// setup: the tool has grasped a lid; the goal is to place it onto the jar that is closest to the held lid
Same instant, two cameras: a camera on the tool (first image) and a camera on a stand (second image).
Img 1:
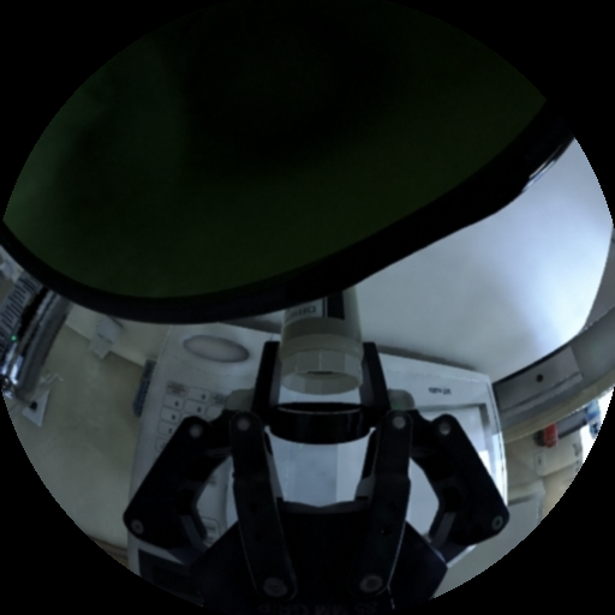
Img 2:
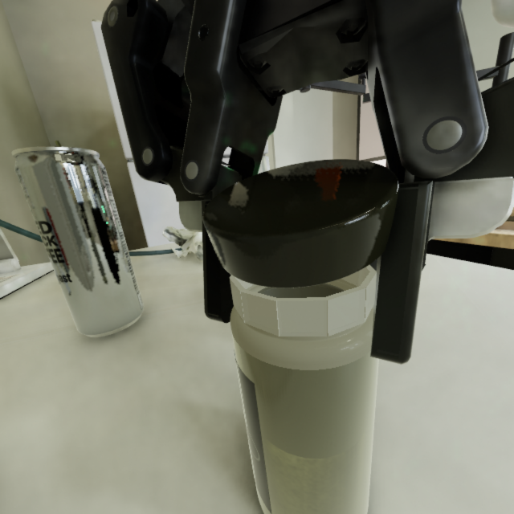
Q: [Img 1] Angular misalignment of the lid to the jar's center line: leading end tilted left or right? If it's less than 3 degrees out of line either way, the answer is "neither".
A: neither
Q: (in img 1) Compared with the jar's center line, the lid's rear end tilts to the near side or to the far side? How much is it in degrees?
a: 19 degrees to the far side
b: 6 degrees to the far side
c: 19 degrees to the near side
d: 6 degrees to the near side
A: a
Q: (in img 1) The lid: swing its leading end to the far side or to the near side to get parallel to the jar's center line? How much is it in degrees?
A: far side, 19 degrees
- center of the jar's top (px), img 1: (321,384)
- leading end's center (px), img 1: (320,406)
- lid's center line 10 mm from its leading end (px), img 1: (319,427)
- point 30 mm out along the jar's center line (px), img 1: (319,448)
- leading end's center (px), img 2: (296,230)
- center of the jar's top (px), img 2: (298,268)
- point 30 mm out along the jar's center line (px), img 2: (292,152)
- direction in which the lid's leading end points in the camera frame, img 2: [0.23, 0.80, 0.56]
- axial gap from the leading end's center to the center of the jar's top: 10.7 mm
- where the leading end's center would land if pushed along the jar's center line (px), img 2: (298,267)
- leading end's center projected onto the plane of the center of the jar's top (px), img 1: (320,384)
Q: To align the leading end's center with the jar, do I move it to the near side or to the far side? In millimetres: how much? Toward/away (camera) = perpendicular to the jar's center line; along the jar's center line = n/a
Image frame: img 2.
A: near side, 0.6 mm
